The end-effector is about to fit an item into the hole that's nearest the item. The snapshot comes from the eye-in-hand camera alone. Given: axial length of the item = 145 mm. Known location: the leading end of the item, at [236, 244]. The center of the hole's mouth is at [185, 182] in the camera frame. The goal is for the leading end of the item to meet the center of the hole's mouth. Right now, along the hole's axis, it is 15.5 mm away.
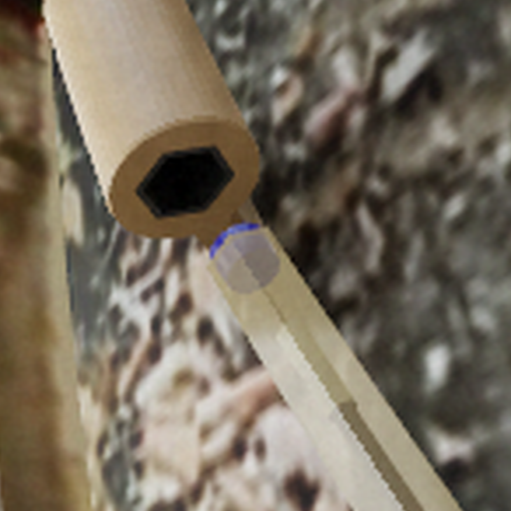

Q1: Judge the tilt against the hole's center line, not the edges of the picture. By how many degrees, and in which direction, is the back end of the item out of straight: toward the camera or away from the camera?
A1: 3.9°, toward the camera
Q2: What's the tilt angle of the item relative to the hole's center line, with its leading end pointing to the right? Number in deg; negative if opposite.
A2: -5.2
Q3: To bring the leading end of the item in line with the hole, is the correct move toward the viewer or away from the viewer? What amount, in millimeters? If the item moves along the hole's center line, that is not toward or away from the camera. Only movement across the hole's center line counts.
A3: 6 mm away
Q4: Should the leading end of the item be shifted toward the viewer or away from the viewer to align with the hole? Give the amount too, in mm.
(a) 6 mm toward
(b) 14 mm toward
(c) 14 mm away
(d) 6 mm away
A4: d
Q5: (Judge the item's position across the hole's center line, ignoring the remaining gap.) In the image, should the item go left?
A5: Yes
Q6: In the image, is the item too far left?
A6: No
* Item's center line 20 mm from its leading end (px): [332, 395]
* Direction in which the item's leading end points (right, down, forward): [-0.50, -0.57, 0.66]
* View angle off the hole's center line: 47.2°
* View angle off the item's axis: 47.5°
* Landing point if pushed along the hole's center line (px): [188, 138]
